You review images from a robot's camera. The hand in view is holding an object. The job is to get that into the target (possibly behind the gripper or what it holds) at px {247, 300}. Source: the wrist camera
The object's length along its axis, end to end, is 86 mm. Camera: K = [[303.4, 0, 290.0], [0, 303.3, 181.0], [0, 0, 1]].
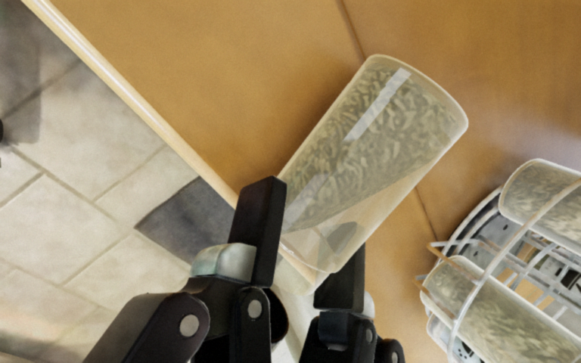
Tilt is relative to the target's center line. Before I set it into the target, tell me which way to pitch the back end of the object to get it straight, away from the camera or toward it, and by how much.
Away from the camera by 3°
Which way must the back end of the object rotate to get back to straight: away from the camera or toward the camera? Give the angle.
Away from the camera, 3°
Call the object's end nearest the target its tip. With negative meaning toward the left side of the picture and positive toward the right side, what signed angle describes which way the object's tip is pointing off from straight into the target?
-4°
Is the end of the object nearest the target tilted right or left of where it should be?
left
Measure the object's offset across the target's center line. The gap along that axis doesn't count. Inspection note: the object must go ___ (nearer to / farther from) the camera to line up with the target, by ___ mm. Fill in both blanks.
Farther from, 3.7 mm
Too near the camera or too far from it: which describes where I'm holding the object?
Too near the camera.
